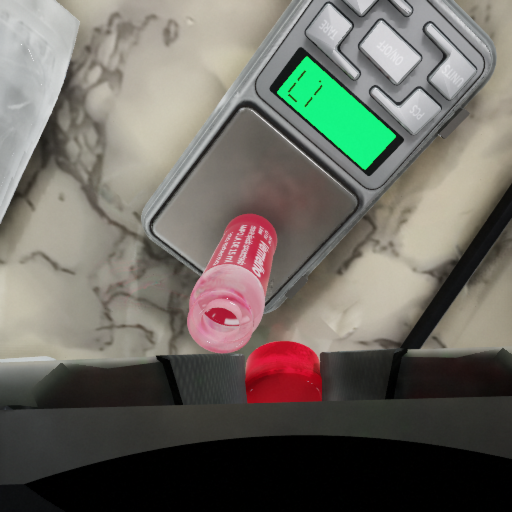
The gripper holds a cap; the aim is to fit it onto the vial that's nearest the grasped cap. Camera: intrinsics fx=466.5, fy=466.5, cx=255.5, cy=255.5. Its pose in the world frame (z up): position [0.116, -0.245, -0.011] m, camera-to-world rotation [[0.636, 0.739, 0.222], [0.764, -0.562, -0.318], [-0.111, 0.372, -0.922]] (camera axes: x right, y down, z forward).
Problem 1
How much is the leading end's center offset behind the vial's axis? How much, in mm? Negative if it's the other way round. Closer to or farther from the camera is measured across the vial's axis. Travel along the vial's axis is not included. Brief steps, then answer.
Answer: Leading end at (282, 364), vial at (219, 326)
Gap along the axis ≈ 7.2 mm
Pushed straight on, it lands at (284, 346)
Its miss has a component of 5.2 px away from the viewer
Scale that way ≈ 3.68 px/mm
Offset = 5.2 / 3.68 = 1.4 mm
Answer: 1.4
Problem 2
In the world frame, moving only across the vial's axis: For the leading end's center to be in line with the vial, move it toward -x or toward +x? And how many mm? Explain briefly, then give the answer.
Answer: Move to the right ≈ -15.9 mm, along [0.78, 0.63, 0.00]
Move away from the viewer ≈ -1.4 mm, along [0.63, -0.78, 0.00]
x: -15.9 × 0.78 + -1.4 × 0.63 = -13.3 mm
Answer: -x, 13.3 mm
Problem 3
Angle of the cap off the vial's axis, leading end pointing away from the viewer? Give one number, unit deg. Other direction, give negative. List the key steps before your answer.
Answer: Leading end at (282, 364)
10 mm back along its center line: (284, 404)
If it were straight, that would be at (279, 394)
The difference has a component of 9.8 px away from the viewer
At about 4.06 px/mm, that's 9.8 / 4.06 = 2.4 mm
Its rear end leans asin(2.4 / 10) = 14° that way, so its leading end points toward the viewer
Answer: -14
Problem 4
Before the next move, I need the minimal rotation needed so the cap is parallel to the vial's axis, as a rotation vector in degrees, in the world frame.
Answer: [-5, -16, 0]
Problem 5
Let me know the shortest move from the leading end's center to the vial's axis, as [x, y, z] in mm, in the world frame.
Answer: [-13.2, -8.9, 0.0]
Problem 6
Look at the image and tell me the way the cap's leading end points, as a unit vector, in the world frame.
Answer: [-0.27, 0.09, -0.96]
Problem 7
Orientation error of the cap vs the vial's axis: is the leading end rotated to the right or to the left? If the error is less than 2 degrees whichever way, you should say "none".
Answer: left
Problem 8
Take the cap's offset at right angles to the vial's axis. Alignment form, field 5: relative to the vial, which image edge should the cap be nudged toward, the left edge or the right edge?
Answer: Left edge
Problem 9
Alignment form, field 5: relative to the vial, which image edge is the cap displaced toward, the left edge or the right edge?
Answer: Right edge
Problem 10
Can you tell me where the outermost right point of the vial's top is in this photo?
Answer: (252, 334)
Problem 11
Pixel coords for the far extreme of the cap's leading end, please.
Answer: (274, 387)
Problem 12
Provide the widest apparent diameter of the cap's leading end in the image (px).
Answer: 74 px
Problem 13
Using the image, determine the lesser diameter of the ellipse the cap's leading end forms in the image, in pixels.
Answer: 48 px
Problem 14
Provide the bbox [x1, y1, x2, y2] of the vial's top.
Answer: [186, 296, 252, 354]
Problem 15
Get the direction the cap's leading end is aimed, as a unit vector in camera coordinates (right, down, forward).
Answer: [0.01, -0.61, 0.79]
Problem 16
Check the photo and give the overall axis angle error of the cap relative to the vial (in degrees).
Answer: 17 degrees
